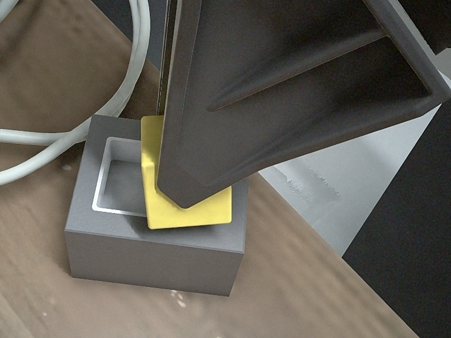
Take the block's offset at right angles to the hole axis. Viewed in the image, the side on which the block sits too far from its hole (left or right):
Right

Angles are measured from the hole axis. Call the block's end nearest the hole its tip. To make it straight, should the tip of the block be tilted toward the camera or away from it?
The tip should be tilted 19° away from the camera.

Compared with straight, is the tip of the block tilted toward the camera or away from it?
The tip is tilted 19° toward the camera.

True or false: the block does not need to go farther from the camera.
False

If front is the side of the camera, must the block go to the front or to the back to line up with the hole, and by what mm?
To the back, 12 mm.

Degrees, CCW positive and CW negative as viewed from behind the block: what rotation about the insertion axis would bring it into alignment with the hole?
-9°

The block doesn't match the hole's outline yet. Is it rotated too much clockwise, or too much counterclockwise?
It's rotated too much counterclockwise.

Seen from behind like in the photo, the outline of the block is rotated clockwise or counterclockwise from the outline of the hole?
counterclockwise

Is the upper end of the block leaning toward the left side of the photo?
Yes

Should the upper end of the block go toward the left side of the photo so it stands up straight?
No
